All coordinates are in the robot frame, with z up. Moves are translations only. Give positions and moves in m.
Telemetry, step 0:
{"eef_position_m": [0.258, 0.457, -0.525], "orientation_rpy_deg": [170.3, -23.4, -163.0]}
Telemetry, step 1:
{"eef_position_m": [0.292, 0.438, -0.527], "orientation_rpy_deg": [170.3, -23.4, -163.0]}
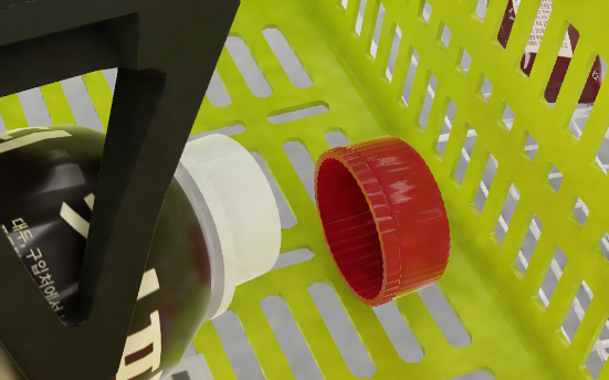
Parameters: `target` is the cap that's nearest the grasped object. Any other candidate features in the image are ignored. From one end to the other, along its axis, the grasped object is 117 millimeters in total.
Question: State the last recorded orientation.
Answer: [170.3, -23.4, -163.0]

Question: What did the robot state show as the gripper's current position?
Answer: [0.292, 0.438, -0.527]

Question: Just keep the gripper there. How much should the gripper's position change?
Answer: [0.000, 0.000, 0.000]
